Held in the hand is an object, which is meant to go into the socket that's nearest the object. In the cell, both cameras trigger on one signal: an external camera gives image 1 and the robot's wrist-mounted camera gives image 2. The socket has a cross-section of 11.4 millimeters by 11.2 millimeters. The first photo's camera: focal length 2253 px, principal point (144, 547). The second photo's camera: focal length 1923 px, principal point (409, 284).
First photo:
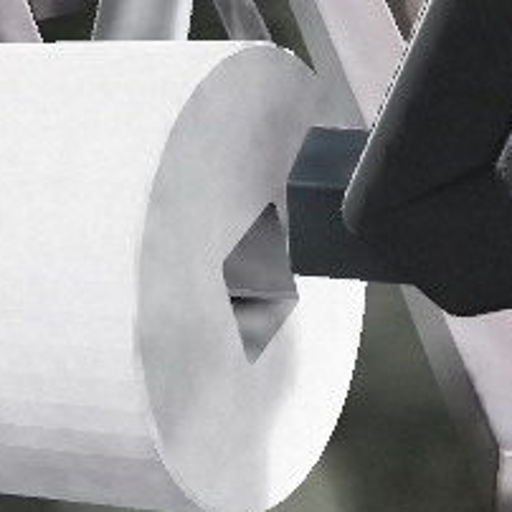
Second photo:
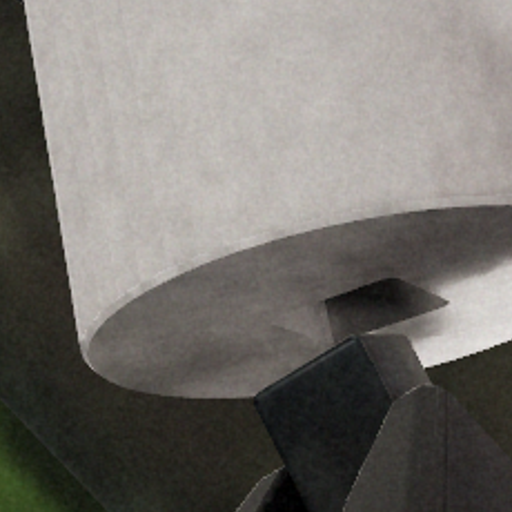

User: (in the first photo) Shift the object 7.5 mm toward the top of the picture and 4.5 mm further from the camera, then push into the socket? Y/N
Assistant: No. That move goes the wrong way. Swing the object's back end 2 degrees toward the top of the picture and 16 degrees nearer to the camera, pivoting on its leading end. Shift the object 7.5 mm toward the bottom of the picture and 4.5 mm further from the camera. Then push it straight in.
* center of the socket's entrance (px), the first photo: (261, 283)
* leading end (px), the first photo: (297, 200)
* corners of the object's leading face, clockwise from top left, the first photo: (307, 121), (311, 218), (287, 278), (282, 180)
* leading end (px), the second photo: (328, 362)
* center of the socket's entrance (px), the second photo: (361, 312)
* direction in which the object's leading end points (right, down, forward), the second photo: [-0.46, -0.87, 0.19]
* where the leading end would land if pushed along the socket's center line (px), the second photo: (313, 289)
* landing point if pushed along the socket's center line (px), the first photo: (241, 198)
